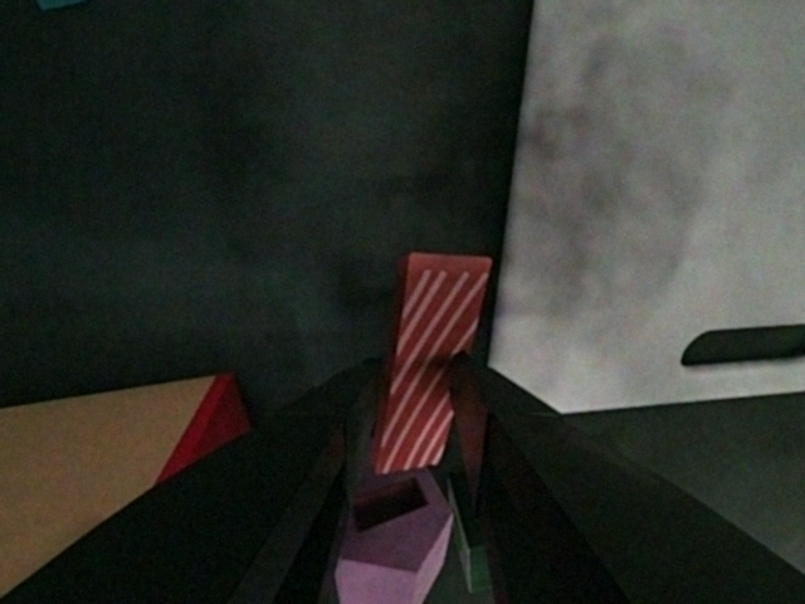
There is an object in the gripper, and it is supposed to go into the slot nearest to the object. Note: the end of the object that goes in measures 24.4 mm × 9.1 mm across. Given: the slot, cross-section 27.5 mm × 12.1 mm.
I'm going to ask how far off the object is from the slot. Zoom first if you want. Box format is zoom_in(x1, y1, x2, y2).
zoom_in(130, 100, 570, 540)
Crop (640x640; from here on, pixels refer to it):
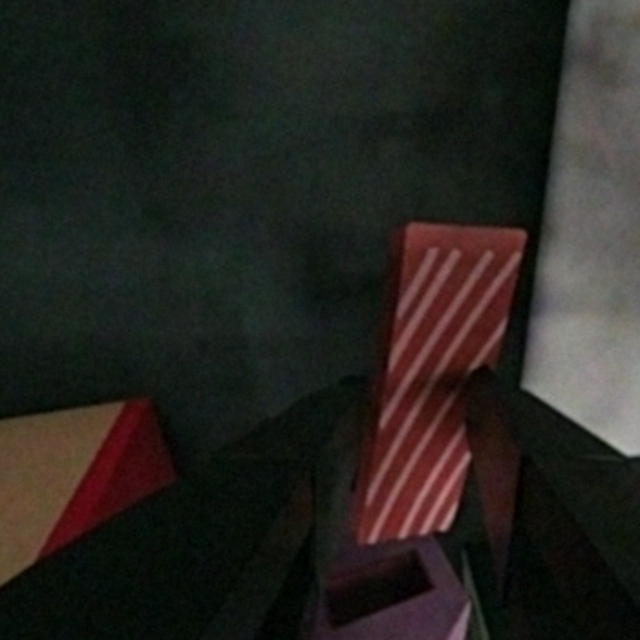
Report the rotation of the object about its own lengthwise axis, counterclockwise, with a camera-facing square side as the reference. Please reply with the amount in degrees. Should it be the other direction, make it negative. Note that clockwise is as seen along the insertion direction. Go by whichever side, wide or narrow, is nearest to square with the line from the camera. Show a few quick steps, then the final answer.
Across its leading end, its midline runs from (353, 531) to (443, 515)
Square to the camera, that would run from (354, 511) to (447, 535)
So it's rolled about 28° counterclockwise
=> 28
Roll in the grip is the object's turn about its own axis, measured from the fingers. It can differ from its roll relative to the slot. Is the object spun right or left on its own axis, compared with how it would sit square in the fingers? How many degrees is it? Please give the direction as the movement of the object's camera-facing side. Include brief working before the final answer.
Across its leading end, its midline runs from (353, 531) to (443, 515)
Square in the fingers, that would run from (353, 516) to (447, 530)
So it's rolled about 20° right
=> Right, 20°
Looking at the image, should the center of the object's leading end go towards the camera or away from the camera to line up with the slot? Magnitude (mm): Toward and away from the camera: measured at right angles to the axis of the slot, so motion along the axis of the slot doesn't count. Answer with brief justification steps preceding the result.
Leading end at (400, 523), slot at (377, 585)
Gap along the axis ≈ 22.1 mm
Pushed straight in, it lands at (394, 581)
Its miss has a component of 6.1 px away from the camera
Scale that way ≈ 3.61 px/mm
Offset = 6.1 / 3.61 = 1.7 mm
=> Towards, 1.7 mm
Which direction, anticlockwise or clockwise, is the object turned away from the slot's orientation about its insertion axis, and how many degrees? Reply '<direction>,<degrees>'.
clockwise,6
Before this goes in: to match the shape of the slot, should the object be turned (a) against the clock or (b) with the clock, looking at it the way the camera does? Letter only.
a
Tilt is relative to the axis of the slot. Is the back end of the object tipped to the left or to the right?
right
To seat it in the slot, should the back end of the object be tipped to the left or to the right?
left
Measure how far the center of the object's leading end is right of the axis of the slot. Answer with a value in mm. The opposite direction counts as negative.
4.3
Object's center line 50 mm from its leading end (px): (434, 356)
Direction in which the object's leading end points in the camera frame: [-0.14, 0.91, 0.40]
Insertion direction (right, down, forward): [-0.07, 0.92, 0.38]
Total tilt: 4°
